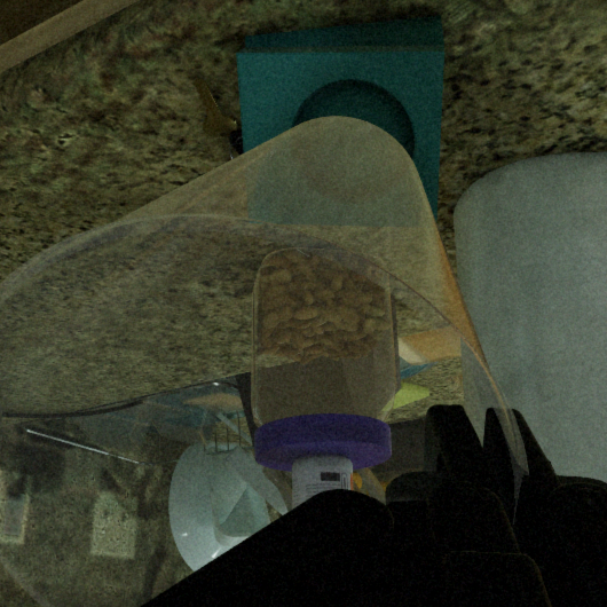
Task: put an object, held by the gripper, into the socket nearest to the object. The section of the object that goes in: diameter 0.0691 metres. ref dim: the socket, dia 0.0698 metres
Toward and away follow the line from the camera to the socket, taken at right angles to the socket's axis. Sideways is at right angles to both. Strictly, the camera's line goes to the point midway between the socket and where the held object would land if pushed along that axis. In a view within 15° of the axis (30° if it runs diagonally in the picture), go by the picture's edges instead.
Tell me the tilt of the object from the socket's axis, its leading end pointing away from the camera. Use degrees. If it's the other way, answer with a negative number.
1
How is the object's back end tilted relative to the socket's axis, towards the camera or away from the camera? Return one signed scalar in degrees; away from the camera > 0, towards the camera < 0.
-1
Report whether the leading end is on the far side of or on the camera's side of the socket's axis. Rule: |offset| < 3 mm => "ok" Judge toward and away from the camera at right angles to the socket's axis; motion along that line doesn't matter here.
camera's side
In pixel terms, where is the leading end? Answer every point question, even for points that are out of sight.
x=339, y=196
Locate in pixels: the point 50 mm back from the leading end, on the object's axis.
x=322, y=241
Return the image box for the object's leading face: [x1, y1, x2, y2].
[263, 118, 417, 267]
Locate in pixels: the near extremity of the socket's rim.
x=375, y=84
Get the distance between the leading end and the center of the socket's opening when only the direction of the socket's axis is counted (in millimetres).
122.6 mm
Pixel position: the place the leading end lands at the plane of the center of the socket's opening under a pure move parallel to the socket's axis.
x=367, y=123
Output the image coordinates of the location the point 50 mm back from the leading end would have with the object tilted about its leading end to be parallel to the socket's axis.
x=321, y=242
